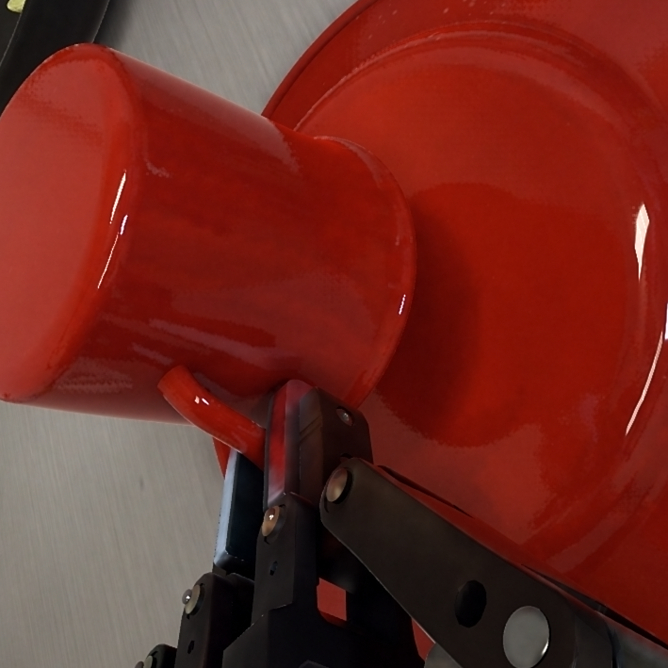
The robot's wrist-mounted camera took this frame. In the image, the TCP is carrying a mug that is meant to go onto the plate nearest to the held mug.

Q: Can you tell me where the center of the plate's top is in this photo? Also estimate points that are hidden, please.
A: [390, 304]
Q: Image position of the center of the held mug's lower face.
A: [294, 290]
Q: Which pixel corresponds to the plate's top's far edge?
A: [253, 284]
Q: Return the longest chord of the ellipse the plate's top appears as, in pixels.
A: 443 px
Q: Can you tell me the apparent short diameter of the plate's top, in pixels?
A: 345 px
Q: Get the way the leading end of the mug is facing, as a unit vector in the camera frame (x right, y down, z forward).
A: [0.67, 0.18, 0.71]
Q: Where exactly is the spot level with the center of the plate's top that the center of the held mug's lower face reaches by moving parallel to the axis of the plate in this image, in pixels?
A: [376, 302]
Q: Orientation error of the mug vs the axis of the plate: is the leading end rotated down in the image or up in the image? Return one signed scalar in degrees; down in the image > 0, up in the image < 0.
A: 6
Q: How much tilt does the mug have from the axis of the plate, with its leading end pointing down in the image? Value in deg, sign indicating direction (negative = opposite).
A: 6
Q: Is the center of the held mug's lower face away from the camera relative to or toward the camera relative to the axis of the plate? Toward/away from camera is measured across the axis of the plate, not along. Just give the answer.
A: Away
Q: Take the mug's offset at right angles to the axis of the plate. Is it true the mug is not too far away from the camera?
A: No
